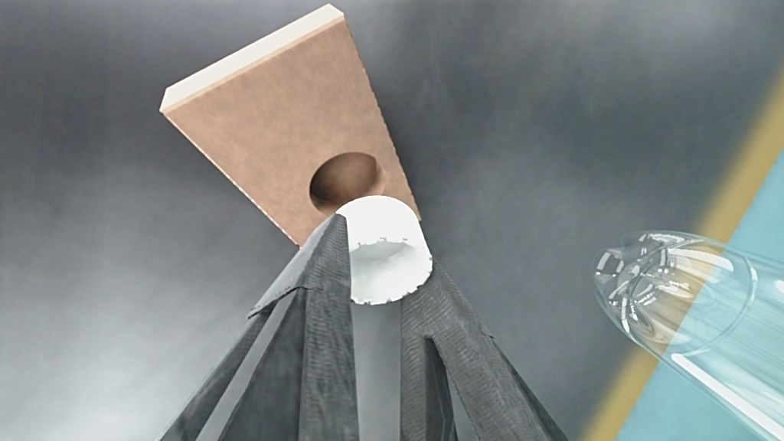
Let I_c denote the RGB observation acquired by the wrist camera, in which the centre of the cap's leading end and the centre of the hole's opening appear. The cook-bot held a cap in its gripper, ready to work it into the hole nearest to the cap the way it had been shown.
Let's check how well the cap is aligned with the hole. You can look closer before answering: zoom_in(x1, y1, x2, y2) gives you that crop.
zoom_in(250, 60, 500, 310)
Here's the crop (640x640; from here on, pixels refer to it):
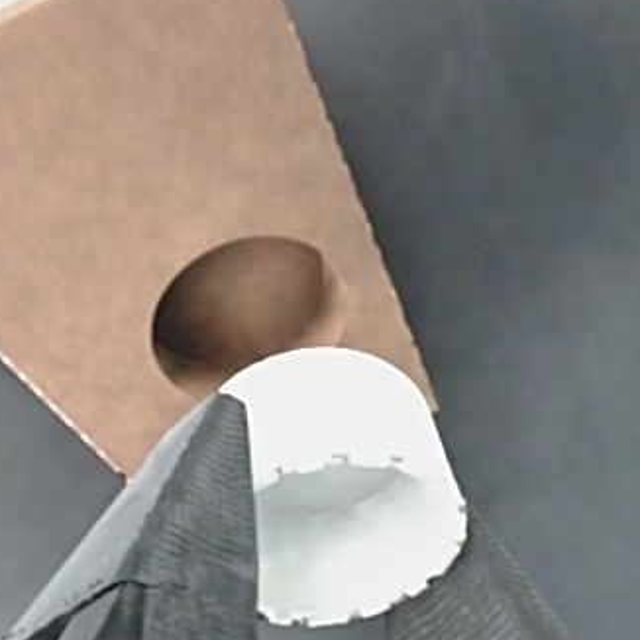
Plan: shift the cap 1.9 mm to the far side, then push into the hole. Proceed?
No. Tilt the cap's back end 12° right and 4° to the far side, pivoting on its leading end. Then make that move, and guide it straight in.
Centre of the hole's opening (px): (253, 326)
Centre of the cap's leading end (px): (312, 435)
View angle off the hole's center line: 39°
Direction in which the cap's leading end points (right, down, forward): [-0.17, -0.68, 0.71]
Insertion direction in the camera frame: [-0.38, -0.65, 0.66]
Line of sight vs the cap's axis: 45°
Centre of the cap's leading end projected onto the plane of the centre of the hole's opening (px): (252, 316)
